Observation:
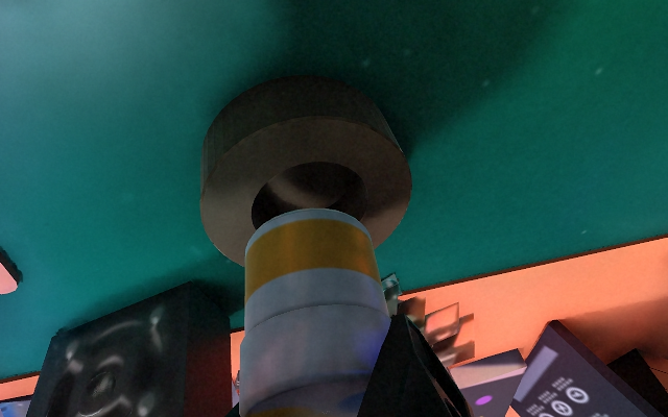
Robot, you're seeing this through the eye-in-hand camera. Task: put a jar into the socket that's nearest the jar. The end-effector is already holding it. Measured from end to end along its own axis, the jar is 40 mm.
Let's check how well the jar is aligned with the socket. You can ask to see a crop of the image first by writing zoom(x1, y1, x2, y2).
zoom(110, 7, 520, 417)
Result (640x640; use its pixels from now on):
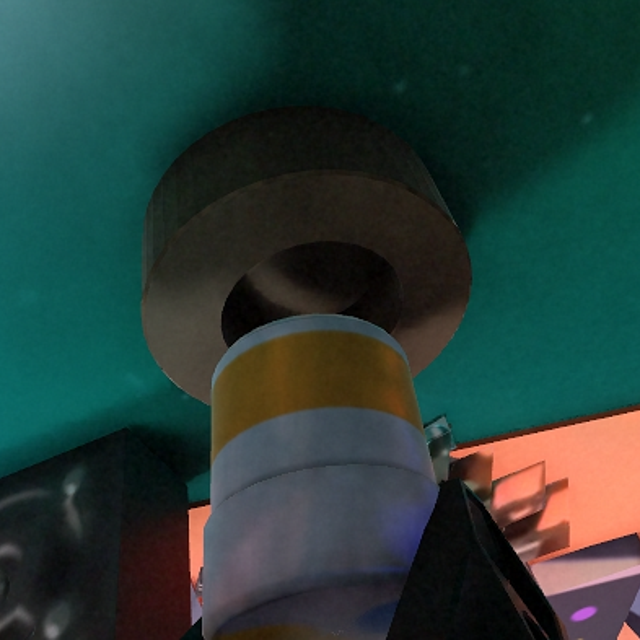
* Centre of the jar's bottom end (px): [310, 375]
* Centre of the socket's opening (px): [313, 315]
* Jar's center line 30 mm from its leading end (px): [328, 559]
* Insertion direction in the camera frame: [-0.20, -0.67, 0.71]
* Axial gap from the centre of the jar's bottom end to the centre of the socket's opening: 15 mm
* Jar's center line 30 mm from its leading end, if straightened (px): [348, 546]
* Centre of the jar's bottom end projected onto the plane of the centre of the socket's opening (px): [296, 313]

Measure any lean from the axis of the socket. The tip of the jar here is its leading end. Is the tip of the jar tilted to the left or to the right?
The tip is tilted to the right.

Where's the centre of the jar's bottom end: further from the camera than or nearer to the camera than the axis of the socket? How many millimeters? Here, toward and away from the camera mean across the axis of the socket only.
Nearer, 2 mm

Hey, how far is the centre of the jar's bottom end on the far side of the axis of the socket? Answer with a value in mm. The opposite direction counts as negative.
-2

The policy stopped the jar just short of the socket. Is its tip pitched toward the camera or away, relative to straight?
Its tip is pitched toward the camera.

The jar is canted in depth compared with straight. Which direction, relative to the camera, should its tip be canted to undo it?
Away from the camera
